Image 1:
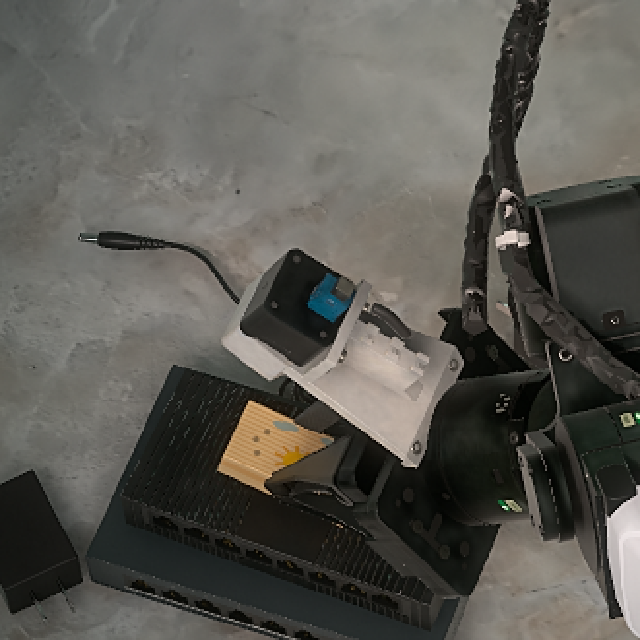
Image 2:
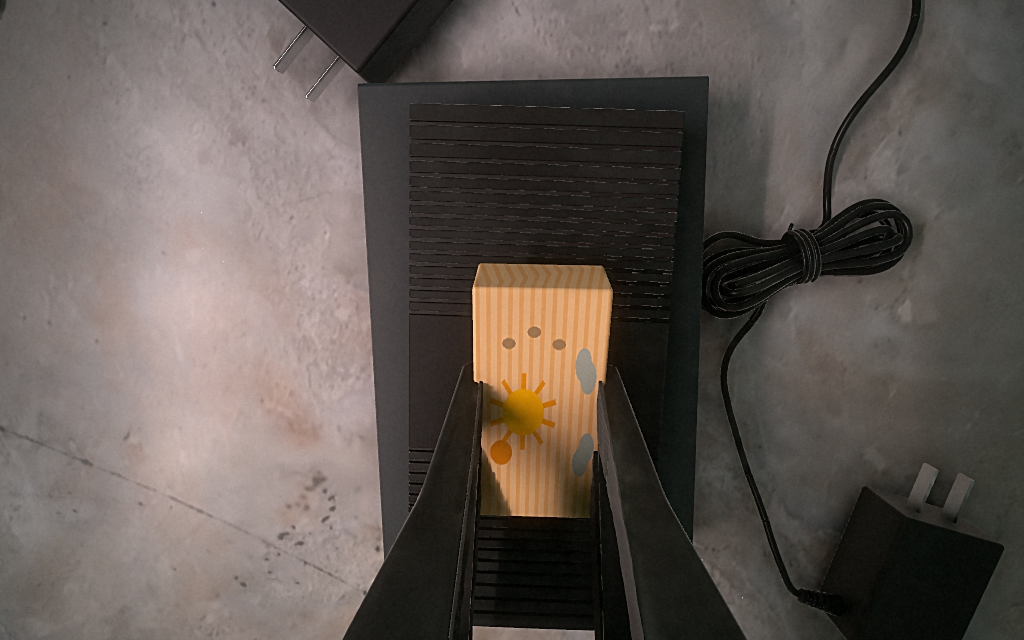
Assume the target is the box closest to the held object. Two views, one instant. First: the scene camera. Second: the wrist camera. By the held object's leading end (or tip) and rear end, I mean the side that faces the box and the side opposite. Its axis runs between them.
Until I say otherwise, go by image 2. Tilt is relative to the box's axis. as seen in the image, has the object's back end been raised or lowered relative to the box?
it's been lowered.

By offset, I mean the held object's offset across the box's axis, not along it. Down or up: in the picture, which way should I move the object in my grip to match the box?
down

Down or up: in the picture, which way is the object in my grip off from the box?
up
